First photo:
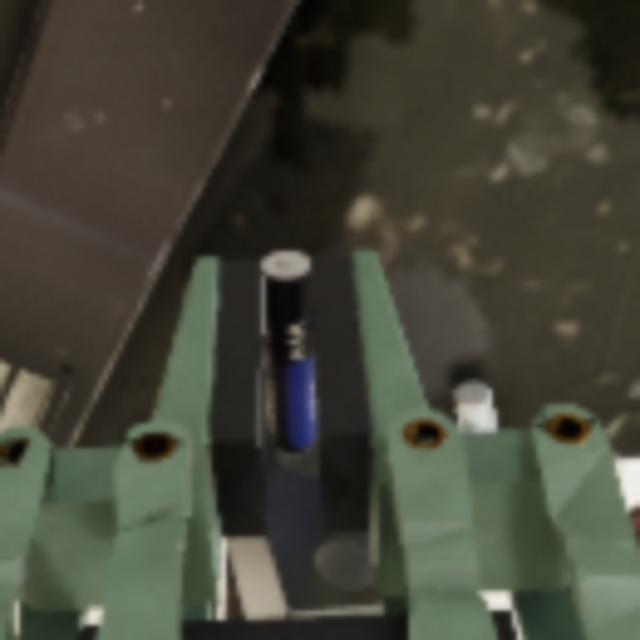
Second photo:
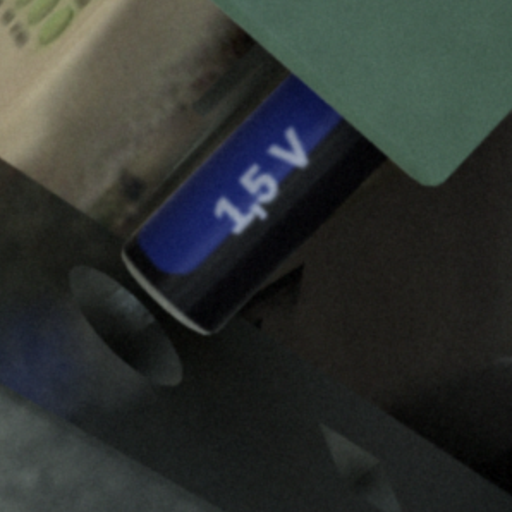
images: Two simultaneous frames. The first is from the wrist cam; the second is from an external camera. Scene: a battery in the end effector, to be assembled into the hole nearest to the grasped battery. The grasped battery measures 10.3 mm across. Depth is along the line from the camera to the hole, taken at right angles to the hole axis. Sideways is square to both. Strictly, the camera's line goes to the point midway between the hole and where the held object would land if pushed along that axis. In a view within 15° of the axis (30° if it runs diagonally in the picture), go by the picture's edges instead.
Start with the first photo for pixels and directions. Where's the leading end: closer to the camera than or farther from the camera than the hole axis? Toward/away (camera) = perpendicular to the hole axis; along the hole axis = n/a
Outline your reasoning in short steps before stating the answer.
The first photo: leading end at [294, 440], hole at [306, 456]
The second photo: leading end at [161, 296], hole at [126, 325]
Let g be the gap along the axis, d the offset away from the first photo's camera, and s the offset to the right in the first photo
s ≈ -3.2 mm
In the first photo it looks 2.6 mm out along the axis: 0.75 g + 0.67 d + 0.01 s = 2.6
In the second photo it looks 0.1 mm across the axis (down is positive): 0.97 d + 0.25 s = 0.1
Solving: g = 2.7 mm, d = 0.9 mm
Answer: farther
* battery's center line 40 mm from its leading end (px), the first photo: [286, 278]
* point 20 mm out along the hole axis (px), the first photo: [323, 383]
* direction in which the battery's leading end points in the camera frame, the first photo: [0.04, 0.77, 0.63]
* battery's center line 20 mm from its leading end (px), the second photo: [333, 121]
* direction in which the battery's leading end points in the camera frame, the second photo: [-0.71, 0.70, 0.06]
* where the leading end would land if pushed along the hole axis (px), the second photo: [138, 317]
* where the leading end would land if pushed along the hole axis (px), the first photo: [291, 449]
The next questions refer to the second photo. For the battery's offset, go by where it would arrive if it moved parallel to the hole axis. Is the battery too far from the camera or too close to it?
Too far from the camera, by 3.4 mm.
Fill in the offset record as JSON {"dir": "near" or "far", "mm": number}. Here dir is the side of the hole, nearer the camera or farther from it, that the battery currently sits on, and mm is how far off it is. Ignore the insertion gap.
{"dir": "far", "mm": 3.4}
